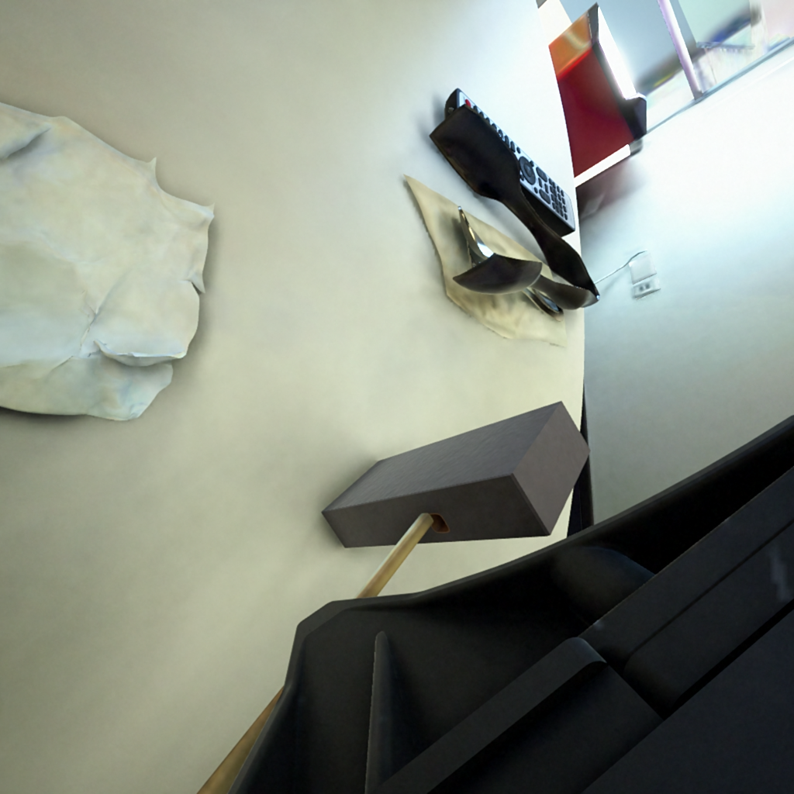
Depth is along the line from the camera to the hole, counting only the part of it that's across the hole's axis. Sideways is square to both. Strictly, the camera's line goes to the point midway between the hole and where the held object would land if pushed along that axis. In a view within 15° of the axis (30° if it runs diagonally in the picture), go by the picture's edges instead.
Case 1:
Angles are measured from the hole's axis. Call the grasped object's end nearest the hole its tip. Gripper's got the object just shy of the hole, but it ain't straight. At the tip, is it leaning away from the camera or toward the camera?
Toward
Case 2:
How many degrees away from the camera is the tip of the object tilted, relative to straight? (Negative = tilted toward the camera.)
-3°
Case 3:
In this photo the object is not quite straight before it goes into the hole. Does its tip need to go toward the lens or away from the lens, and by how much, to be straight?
Away from the lens, 3°
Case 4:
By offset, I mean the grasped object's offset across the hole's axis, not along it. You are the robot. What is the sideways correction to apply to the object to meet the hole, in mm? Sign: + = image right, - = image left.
+3.8 mm
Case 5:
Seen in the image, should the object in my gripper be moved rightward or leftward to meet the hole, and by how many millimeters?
Rightward, 3.8 mm
